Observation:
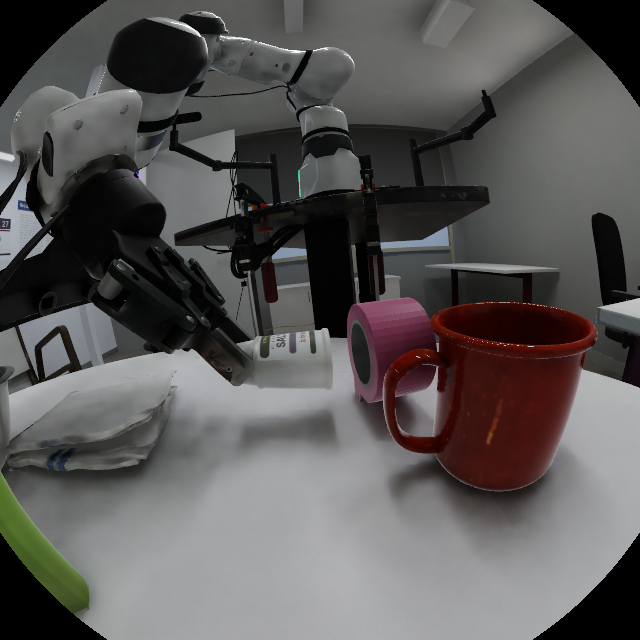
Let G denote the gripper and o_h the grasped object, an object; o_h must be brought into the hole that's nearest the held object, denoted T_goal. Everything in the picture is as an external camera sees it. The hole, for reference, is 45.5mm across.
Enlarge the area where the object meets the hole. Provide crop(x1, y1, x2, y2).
crop(200, 260, 400, 460)
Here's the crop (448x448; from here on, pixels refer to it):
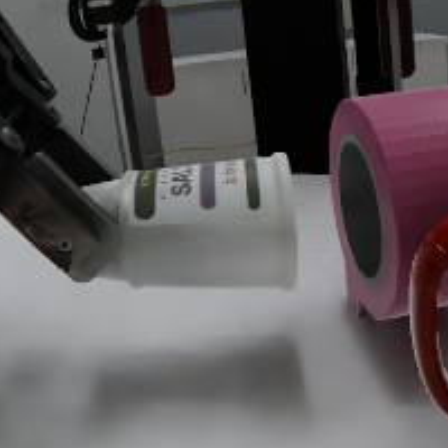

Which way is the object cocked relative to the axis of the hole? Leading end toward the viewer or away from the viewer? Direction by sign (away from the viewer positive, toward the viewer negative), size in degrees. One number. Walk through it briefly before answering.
If it were straight, the object would be seen about 81° from end-on
It's seen about 86° from end-on
Its tail end leans 86 - 81 = 5° away from the viewer, so its leading end points toward the viewer
So: -5

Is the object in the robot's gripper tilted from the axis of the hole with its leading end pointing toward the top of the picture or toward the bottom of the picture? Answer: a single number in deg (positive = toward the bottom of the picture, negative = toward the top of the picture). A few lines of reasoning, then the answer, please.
Leading end at (291, 221)
50 mm back along its center line: (135, 232)
If it were straight, that would be at (134, 244)
The difference has a component of 11.8 px toward the top of the picture
At about 3.15 px/mm, that's 11.8 / 3.15 = 3.7 mm
Its tail end leans asin(3.7 / 50) = 4° that way, so its leading end points toward the bottom of the picture
So: 4

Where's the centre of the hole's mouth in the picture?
(358, 210)

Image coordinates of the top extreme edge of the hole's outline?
(346, 142)

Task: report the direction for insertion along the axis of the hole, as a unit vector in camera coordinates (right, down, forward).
[0.98, -0.14, 0.13]

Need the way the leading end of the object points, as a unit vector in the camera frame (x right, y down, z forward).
[1.00, -0.07, 0.05]

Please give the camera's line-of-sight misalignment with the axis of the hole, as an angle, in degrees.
75

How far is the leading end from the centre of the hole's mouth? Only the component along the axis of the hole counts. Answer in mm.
22.7 mm

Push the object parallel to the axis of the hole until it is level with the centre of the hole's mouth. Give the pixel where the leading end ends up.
(358, 210)

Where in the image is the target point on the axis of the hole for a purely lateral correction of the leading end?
(290, 221)
